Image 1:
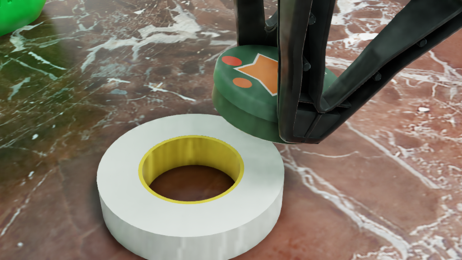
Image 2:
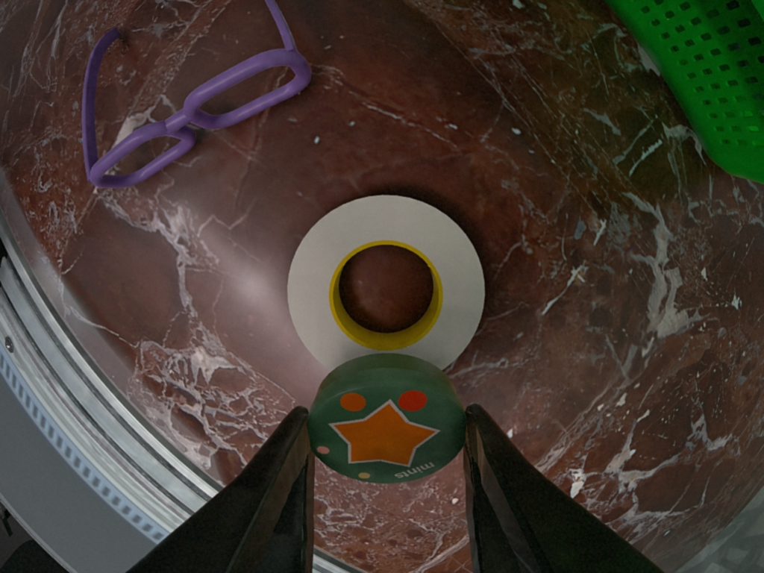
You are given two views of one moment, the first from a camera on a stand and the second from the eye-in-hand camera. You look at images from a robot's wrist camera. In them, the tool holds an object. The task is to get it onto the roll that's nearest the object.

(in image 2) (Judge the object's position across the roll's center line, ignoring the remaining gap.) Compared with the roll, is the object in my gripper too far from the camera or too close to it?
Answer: It's too far from the camera.

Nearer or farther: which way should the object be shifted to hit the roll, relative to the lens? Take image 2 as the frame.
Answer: Nearer

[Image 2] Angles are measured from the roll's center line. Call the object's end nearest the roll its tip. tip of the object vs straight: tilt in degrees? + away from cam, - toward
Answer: -12.3°

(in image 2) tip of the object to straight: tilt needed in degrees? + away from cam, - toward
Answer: +12.3°

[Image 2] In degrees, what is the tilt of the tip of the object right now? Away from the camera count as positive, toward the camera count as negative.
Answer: -12.3°
